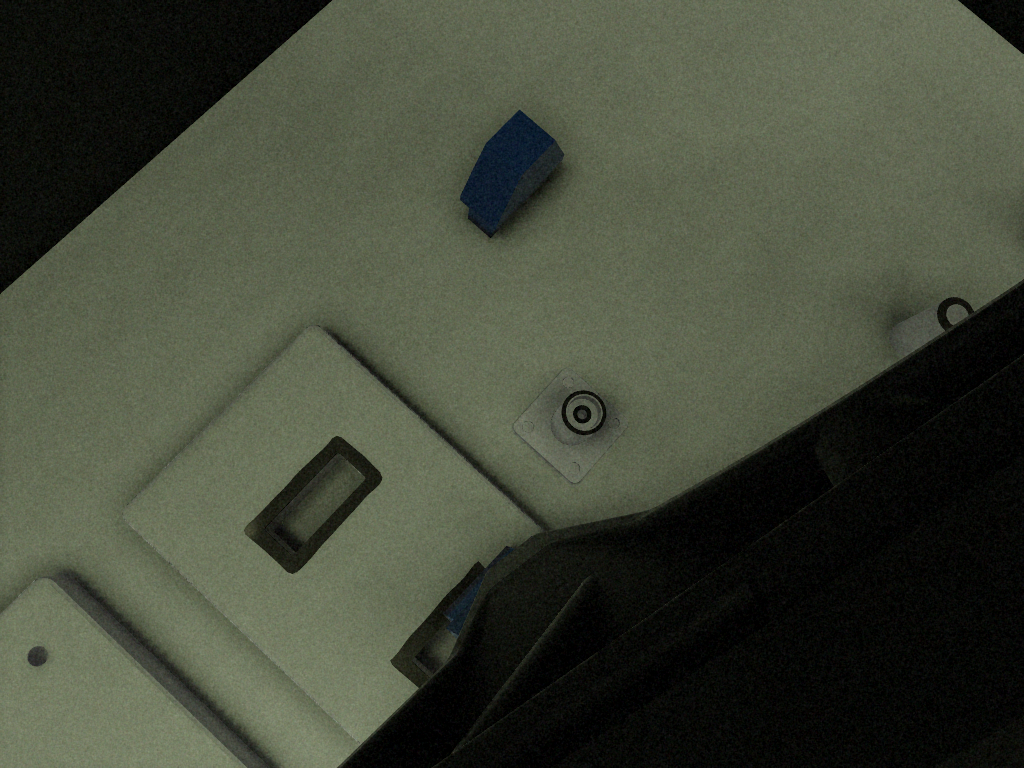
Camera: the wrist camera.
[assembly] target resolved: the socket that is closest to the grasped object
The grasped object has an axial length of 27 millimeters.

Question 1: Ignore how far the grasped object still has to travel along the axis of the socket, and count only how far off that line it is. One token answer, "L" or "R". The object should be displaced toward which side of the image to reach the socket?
L
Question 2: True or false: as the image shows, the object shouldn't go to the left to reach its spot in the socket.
False
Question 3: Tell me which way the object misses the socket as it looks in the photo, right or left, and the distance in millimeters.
Right, 4.0 millimeters
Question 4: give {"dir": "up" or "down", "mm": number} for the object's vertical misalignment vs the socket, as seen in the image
{"dir": "up", "mm": 8.2}
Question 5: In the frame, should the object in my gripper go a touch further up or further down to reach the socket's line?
down
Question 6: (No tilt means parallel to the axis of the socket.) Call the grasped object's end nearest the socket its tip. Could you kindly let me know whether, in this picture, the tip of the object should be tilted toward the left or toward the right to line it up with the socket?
The tip should be tilted toward the right.
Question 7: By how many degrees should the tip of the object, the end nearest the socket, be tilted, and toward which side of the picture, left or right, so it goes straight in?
18° to the right
